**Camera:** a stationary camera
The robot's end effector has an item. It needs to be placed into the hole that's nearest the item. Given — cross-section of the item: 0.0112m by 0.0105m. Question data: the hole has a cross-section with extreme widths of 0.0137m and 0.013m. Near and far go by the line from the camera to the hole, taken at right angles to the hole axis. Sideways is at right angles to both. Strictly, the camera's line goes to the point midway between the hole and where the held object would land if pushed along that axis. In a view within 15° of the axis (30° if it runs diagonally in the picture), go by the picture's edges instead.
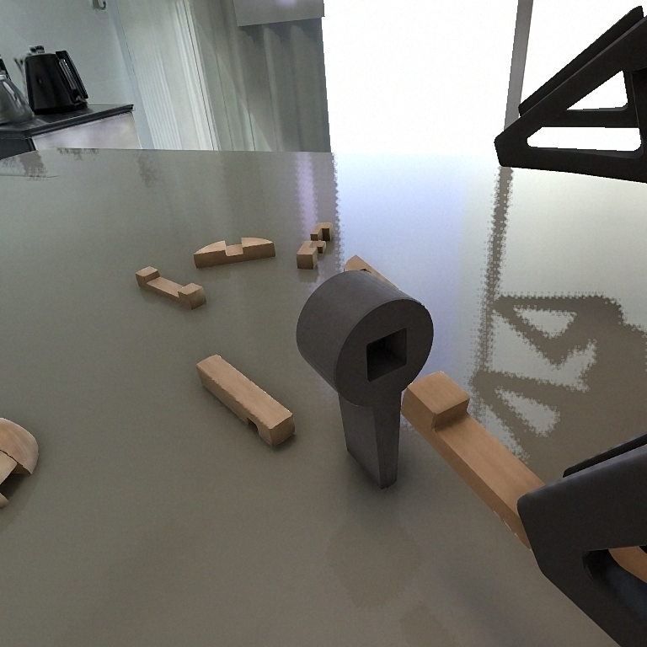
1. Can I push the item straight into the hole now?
No. Swing the item's back end 5° toward the top of the picture and 6° nearer to the camera, pivoting on its leading end. Turn it 3° anticlockwise, as seen from its back end. Move the item 2 mm toward the top of the picture and 1 mm further from the camera. Then guide it straight in.
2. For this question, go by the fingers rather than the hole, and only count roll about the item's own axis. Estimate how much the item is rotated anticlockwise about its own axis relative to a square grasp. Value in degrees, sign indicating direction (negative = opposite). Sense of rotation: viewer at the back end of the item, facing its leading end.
0
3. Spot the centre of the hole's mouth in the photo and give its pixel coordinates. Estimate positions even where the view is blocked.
x=387, y=355
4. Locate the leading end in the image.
x=417, y=388
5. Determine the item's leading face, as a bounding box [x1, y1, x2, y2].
[397, 366, 438, 411]
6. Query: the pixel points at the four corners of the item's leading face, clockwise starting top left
x=402, y=381, x=438, y=366, x=431, y=395, x=397, y=411
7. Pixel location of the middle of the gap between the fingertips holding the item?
x=555, y=517
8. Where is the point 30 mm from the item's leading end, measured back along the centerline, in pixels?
x=511, y=479
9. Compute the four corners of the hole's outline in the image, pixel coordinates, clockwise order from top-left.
x=365, y=344, x=406, y=327, x=406, y=364, x=367, y=382
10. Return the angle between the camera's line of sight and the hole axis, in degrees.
50°
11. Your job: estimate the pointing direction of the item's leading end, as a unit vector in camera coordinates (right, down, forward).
[-0.52, -0.54, 0.67]
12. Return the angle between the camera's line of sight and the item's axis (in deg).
61°
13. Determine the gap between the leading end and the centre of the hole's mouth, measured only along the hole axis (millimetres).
16 mm
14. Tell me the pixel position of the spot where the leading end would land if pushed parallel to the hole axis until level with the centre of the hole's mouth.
x=379, y=358
